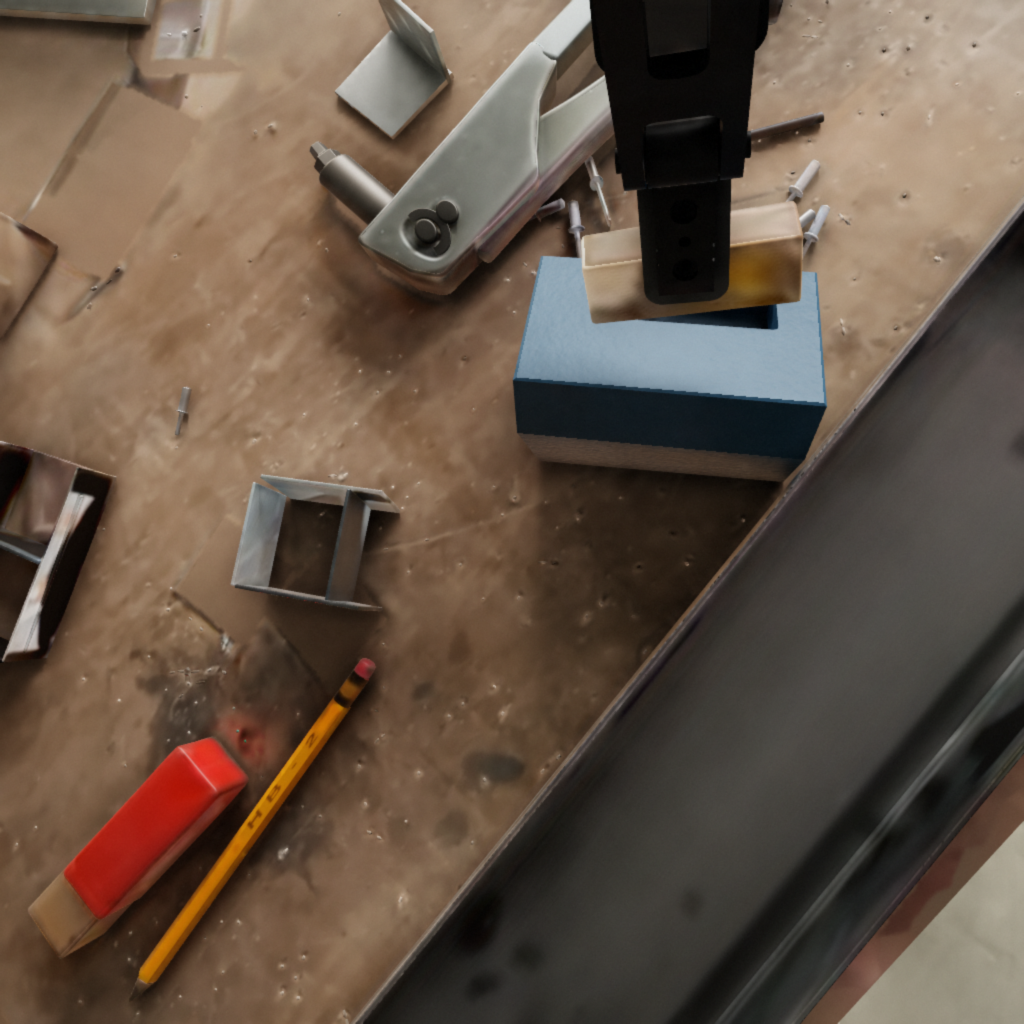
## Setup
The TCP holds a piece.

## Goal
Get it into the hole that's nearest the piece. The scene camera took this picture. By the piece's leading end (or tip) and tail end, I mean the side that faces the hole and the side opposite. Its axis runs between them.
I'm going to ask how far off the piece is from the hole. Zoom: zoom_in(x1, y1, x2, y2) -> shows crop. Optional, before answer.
zoom_in(470, 120, 900, 550)
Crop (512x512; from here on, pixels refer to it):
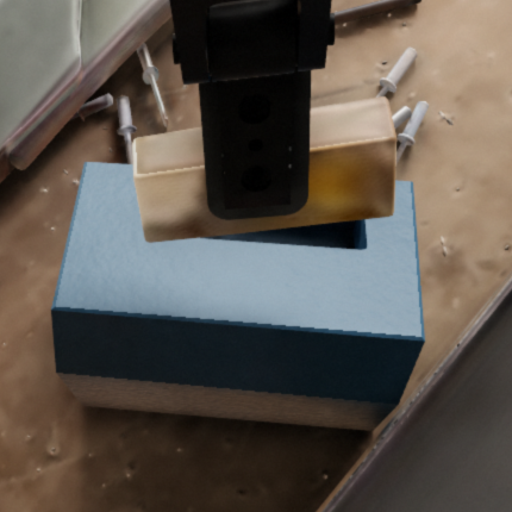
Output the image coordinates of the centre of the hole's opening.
x=253, y=216
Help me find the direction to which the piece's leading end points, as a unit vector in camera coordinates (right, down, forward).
[0.24, 0.64, 0.73]
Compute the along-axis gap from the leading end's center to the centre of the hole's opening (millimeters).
27.8
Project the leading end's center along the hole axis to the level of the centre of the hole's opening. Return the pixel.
x=248, y=292
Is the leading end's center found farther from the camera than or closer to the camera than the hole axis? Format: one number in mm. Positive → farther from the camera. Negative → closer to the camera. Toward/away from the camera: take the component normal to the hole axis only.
-30.2
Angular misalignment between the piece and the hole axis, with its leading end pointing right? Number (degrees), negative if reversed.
12
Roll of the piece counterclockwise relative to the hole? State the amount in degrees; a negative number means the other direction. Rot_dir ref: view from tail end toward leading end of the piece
2
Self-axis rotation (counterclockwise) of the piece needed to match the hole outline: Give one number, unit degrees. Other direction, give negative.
-2
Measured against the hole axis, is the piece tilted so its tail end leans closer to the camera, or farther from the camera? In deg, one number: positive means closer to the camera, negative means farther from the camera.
-4
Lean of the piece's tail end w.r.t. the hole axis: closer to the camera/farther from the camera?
Farther
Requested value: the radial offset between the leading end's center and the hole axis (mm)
30.2
